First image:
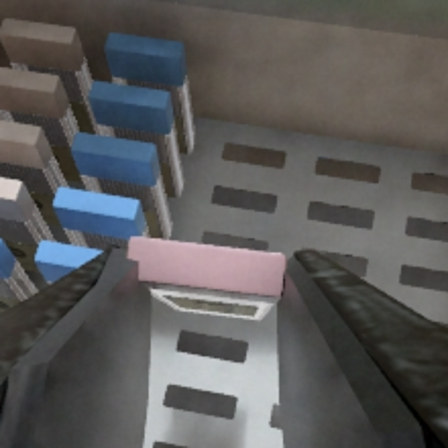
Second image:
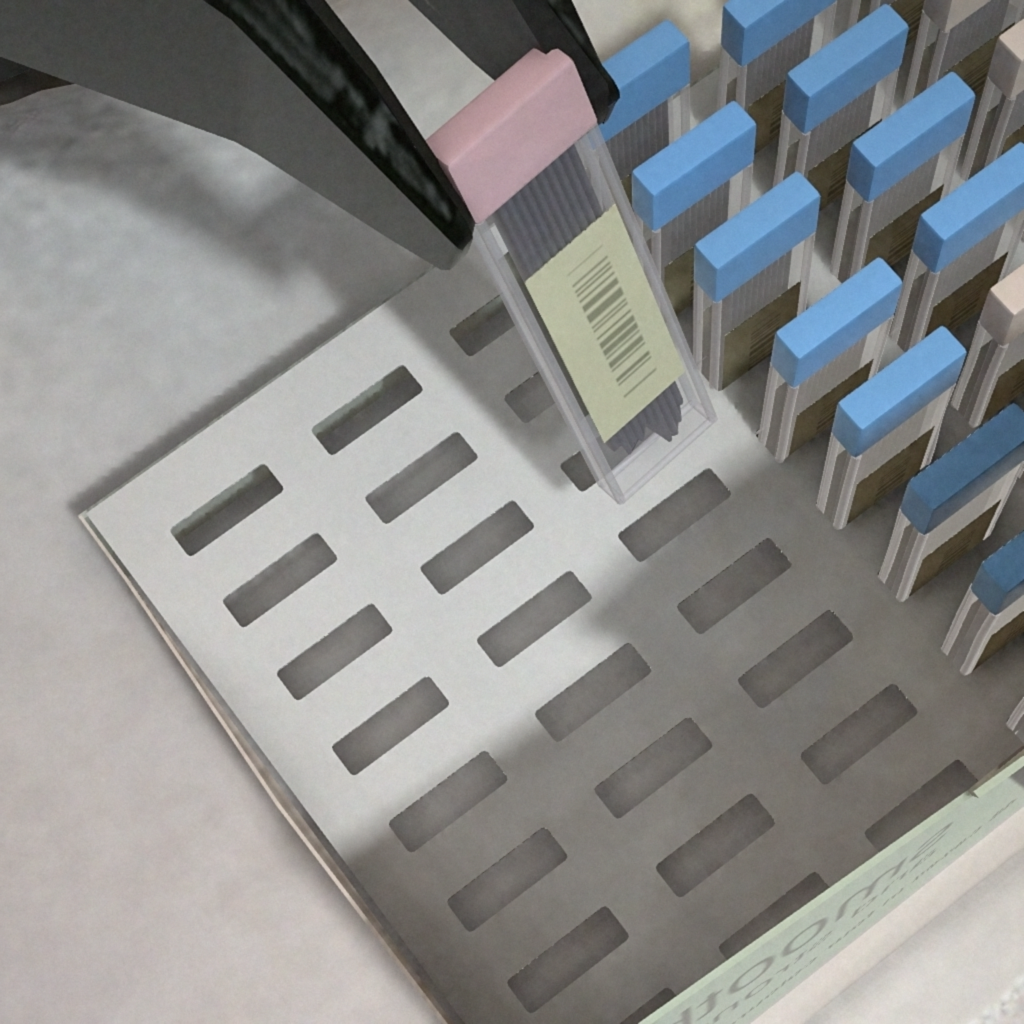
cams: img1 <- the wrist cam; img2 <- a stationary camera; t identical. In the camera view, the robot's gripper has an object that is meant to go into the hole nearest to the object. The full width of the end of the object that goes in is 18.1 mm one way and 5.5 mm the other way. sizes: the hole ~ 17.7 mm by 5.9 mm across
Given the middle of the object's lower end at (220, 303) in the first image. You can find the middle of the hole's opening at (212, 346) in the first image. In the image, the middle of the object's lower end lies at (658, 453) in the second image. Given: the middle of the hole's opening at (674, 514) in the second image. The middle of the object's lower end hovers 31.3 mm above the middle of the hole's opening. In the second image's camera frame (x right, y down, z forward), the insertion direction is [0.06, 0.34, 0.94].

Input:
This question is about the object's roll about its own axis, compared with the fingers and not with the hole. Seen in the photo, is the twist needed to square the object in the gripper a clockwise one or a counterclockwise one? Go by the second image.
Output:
It's a counterclockwise twist.

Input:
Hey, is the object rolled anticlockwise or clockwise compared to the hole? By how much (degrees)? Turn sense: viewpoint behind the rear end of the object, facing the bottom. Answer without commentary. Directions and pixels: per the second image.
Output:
Anticlockwise, 4°

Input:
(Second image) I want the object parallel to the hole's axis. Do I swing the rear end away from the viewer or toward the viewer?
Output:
Toward

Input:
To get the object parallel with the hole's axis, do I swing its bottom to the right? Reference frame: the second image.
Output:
No

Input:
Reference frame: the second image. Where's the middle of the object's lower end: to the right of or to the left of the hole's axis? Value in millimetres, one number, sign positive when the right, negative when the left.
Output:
-2.4

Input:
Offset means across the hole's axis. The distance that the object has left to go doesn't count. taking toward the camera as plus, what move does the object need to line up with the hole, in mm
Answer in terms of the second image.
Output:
-2.4 mm

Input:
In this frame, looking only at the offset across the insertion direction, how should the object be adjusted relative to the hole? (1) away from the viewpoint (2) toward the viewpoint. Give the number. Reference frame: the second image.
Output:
1
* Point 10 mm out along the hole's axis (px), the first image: (210, 333)
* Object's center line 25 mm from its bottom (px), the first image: (217, 295)
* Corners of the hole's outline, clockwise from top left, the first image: (180, 329), (249, 341), (245, 364), (174, 351)
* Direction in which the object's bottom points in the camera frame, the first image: [0.02, 0.11, 0.99]
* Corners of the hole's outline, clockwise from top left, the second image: (614, 534), (708, 465), (733, 494), (639, 564)
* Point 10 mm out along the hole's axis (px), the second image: (675, 491)
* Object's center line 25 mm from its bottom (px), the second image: (611, 351)
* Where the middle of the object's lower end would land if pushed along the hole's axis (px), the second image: (658, 529)
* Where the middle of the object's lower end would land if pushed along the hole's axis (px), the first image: (225, 347)

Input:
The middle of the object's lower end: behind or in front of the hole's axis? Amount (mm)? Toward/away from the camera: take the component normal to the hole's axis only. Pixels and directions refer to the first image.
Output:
In front, 0.7 mm

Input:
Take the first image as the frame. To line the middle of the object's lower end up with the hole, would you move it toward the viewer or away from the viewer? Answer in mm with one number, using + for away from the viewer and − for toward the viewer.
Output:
0.7
